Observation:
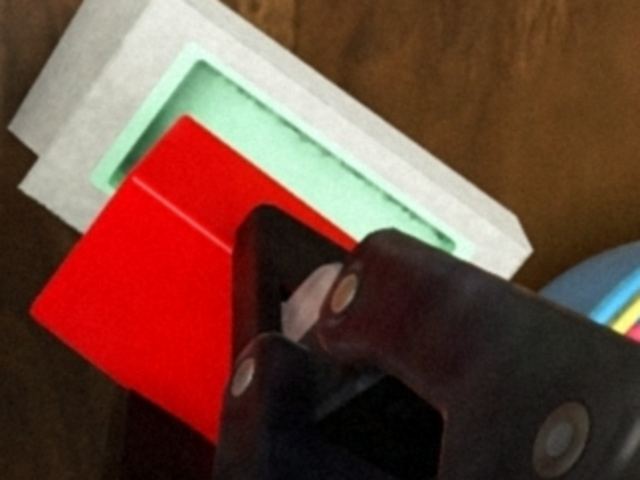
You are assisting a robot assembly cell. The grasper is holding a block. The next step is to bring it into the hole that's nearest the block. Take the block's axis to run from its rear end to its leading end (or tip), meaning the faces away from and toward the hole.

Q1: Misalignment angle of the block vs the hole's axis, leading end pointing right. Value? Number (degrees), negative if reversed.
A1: +9
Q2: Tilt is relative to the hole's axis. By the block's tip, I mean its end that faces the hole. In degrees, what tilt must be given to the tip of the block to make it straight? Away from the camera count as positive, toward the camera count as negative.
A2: +6°
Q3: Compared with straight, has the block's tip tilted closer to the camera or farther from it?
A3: Closer to the camera.
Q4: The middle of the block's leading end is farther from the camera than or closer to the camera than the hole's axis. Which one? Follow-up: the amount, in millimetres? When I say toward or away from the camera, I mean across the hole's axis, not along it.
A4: 0 mm
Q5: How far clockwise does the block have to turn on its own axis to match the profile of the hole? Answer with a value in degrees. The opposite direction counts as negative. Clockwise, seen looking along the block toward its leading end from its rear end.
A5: +1
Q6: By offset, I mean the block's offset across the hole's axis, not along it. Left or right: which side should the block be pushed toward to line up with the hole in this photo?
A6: left
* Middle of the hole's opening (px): x=280, y=213
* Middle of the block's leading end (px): x=284, y=287
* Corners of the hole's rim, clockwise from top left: x=198, y=55, x=459, y=244, x=360, y=366, x=105, y=183
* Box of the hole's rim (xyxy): [105, 55, 459, 366]
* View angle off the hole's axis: 16 deg
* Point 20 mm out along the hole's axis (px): x=277, y=244
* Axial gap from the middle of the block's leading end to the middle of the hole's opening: 43 mm
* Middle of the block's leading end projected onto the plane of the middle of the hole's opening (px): x=290, y=212
